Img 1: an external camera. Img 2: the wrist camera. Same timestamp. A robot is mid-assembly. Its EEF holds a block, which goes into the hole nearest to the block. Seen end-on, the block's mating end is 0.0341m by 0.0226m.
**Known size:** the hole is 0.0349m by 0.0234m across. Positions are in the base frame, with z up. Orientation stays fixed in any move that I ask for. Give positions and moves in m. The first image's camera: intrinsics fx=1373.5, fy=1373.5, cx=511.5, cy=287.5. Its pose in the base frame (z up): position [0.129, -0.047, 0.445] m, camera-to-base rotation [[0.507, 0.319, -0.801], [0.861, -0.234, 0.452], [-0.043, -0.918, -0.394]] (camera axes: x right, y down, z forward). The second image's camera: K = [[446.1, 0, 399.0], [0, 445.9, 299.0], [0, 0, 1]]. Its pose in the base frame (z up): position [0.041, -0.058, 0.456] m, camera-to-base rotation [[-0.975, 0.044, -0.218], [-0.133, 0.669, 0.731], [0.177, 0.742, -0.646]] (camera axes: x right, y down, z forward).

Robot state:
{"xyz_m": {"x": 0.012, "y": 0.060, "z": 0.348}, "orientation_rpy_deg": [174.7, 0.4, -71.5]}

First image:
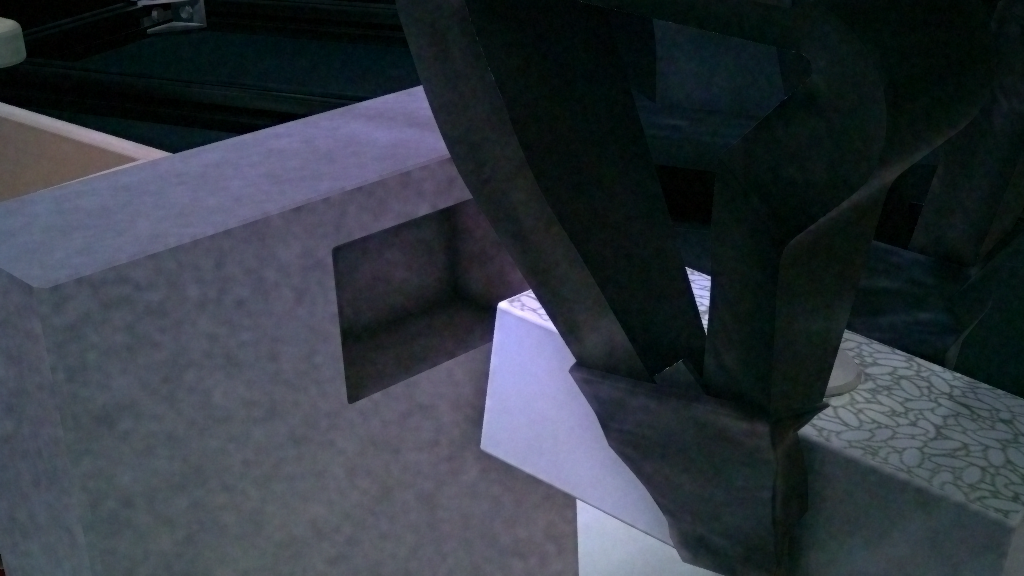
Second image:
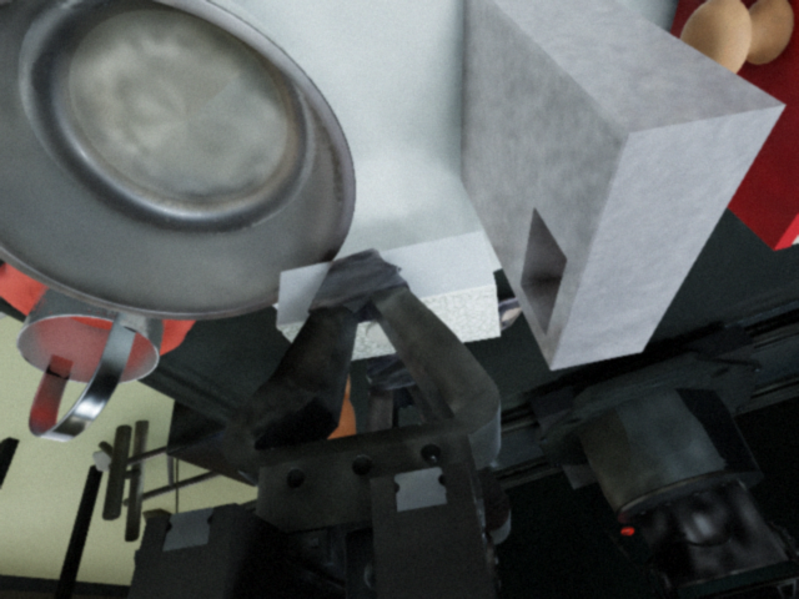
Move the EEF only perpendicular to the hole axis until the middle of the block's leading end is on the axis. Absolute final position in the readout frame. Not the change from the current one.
{"x": 0.015, "y": 0.048, "z": 0.357}
